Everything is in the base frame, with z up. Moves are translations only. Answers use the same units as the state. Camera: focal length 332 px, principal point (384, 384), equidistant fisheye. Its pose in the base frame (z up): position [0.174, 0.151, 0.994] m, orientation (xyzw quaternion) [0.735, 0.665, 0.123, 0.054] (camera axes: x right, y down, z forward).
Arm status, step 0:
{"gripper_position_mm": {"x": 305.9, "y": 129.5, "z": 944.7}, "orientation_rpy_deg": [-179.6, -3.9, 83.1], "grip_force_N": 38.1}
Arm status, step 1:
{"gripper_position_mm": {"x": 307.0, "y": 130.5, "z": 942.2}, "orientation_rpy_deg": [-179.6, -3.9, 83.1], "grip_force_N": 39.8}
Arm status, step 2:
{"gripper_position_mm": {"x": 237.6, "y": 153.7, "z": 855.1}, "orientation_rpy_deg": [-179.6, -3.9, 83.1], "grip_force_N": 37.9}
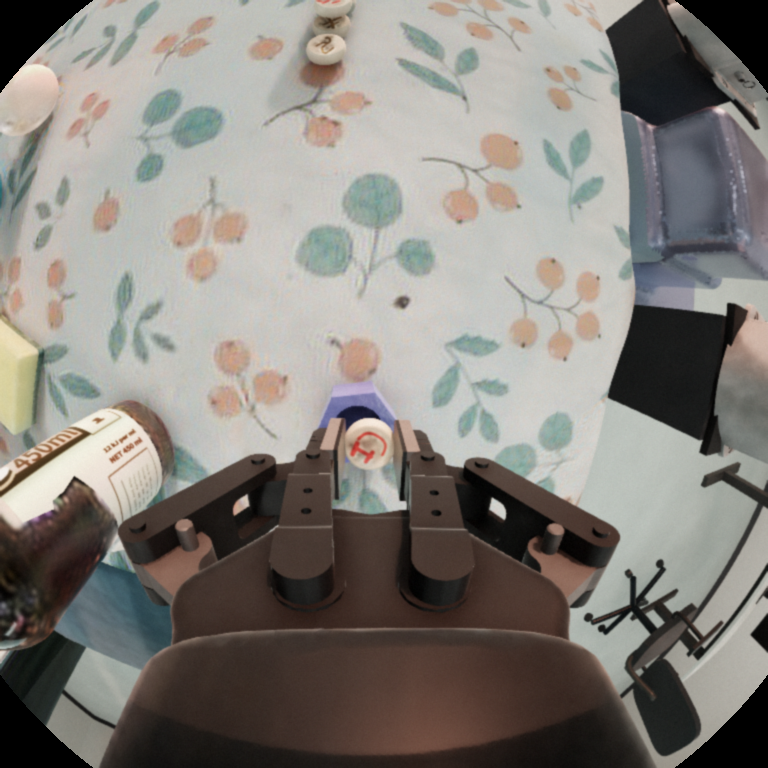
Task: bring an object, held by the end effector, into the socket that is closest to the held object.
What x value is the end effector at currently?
237.6 mm

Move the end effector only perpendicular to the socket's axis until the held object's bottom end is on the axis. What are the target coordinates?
{"x": 236.4, "y": 148.4, "z": 855.1}

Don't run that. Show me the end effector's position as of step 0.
{"x": 305.9, "y": 129.5, "z": 944.7}

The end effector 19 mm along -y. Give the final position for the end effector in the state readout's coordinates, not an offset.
{"x": 237.6, "y": 134.7, "z": 855.1}

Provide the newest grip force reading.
37.9 N
